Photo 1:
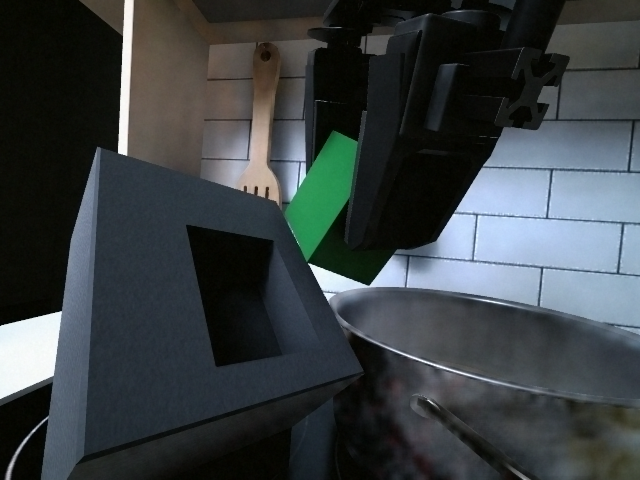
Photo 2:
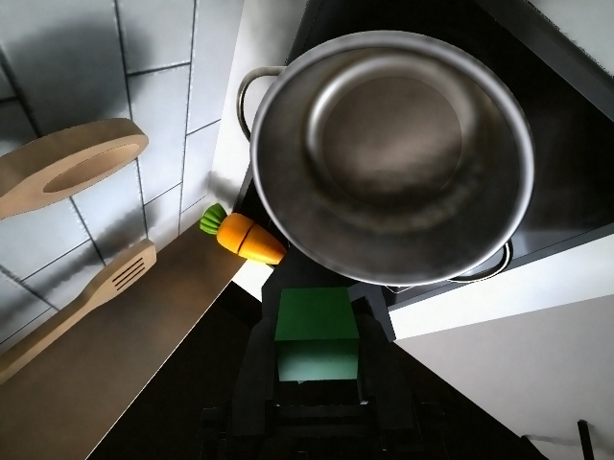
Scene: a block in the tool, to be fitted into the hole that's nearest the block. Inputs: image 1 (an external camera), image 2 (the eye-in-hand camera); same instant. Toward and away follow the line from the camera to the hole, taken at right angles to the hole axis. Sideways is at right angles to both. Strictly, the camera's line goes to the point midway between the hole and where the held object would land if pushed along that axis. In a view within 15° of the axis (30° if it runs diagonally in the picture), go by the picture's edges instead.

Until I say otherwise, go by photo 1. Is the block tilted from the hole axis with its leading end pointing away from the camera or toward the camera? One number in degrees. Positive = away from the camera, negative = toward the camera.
-9

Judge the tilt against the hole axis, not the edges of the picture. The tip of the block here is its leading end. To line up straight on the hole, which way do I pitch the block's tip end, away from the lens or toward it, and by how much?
Away from the lens, 9°

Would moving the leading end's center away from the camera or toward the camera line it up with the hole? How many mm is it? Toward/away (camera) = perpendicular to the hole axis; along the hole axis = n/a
32.8 mm toward

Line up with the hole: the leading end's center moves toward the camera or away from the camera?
toward

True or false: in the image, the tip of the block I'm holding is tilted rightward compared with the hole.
True

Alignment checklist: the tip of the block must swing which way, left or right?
left

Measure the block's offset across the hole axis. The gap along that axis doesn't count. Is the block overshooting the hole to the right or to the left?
right

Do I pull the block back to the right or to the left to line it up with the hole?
left

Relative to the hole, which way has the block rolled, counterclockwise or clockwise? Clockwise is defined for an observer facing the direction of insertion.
clockwise

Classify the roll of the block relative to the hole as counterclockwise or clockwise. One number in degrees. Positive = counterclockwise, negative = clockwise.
-18
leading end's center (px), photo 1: [323, 246]
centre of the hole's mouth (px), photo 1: [253, 285]
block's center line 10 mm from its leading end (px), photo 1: [337, 224]
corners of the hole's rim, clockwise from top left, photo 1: [185, 224], [273, 240], [322, 348], [215, 367]
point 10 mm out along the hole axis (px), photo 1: [271, 262]
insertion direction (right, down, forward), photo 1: [-0.58, 0.69, 0.43]
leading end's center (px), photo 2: [314, 305]
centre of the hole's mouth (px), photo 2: [346, 323]
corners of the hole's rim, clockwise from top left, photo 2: [310, 319], [369, 293], [379, 325], [325, 350]
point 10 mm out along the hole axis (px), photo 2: [352, 334]
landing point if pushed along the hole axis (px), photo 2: [312, 298]
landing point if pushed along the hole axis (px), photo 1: [312, 258]
